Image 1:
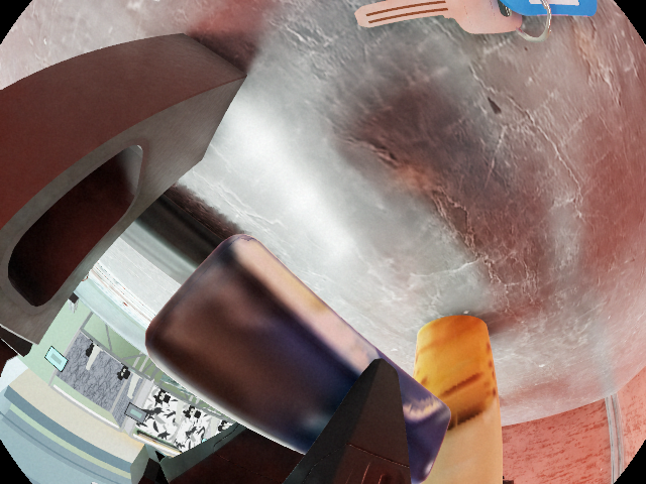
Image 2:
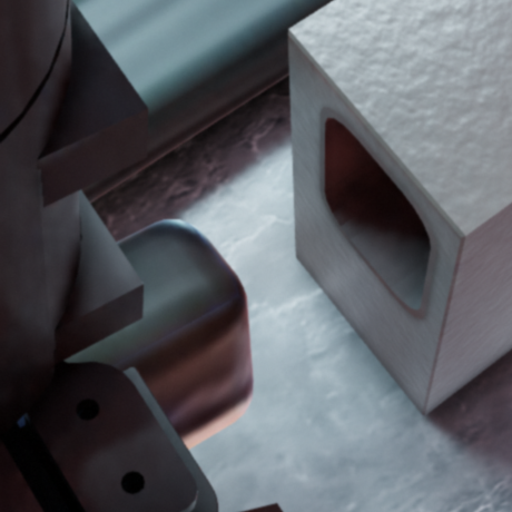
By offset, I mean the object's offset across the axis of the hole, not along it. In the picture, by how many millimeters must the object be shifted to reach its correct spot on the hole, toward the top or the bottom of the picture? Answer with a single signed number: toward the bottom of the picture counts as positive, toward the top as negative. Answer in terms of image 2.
+2.2 mm
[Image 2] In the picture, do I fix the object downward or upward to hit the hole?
Fix it downward in the picture.
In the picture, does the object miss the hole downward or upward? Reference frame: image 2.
It misses upward in the picture.
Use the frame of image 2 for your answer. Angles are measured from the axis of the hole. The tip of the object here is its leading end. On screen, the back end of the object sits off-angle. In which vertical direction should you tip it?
Down
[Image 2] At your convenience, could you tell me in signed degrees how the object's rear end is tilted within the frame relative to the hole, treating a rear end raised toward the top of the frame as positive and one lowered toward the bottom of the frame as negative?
+6°
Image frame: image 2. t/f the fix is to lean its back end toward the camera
false
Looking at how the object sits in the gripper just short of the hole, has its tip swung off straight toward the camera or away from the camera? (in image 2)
Its tip has swung 6° away from the camera.
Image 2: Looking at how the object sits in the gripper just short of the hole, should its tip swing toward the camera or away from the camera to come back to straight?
Its tip should swing 6° toward the camera.
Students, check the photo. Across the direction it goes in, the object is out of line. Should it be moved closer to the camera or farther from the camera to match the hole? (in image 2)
Closer
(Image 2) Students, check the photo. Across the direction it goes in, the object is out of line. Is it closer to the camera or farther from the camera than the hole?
Farther
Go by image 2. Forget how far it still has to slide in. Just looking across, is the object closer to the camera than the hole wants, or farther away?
farther away
